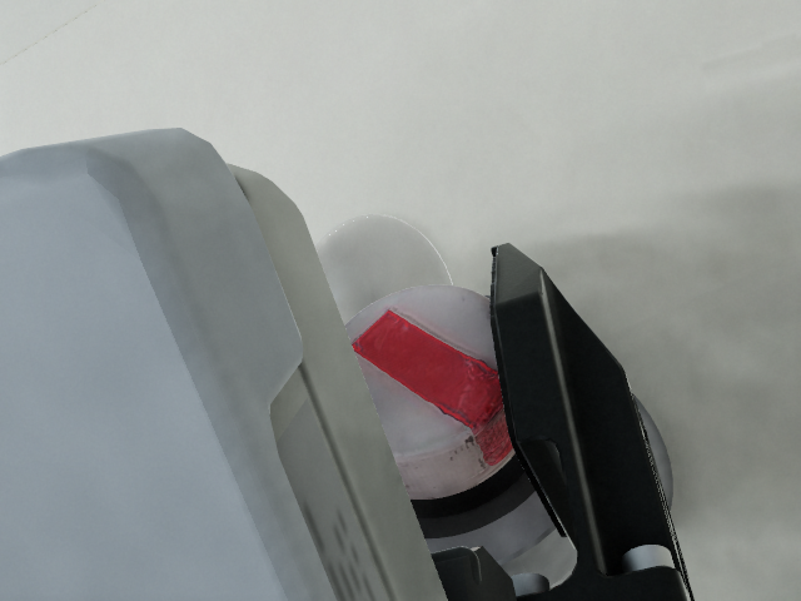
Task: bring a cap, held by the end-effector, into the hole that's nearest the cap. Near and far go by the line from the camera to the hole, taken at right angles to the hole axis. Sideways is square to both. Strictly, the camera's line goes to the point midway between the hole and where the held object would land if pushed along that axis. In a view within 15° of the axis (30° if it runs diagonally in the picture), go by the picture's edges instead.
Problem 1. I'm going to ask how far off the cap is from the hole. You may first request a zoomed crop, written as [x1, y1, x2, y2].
[230, 251, 580, 601]
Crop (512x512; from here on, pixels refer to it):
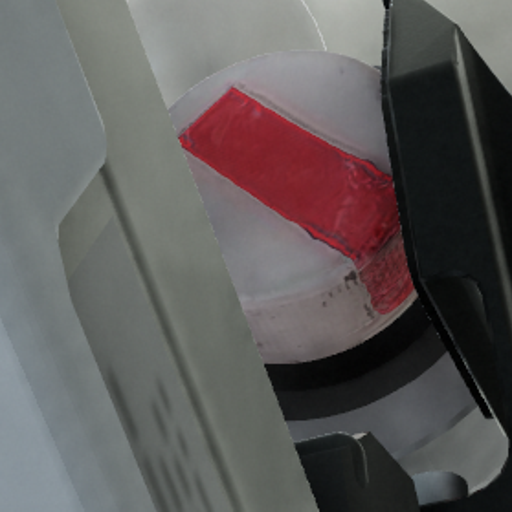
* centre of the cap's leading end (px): [300, 228]
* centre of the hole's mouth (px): [309, 248]
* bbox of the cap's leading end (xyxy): [160, 111, 449, 364]
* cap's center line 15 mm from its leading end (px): [266, 161]
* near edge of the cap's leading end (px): [360, 344]
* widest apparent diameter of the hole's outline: 308 px
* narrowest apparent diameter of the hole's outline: 254 px
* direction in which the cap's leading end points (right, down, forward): [0.31, 0.63, 0.71]
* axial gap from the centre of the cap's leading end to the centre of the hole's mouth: 7.7 mm
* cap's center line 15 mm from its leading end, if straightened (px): [266, 163]
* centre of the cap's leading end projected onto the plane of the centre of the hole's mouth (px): [315, 258]
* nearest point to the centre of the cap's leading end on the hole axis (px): [293, 217]
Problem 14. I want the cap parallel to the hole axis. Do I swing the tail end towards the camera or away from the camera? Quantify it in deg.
towards, 1.0 deg
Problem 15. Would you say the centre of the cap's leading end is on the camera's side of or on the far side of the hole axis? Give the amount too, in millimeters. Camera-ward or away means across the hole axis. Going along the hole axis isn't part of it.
camera's side, 2.0 mm
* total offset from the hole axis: 2.0 mm
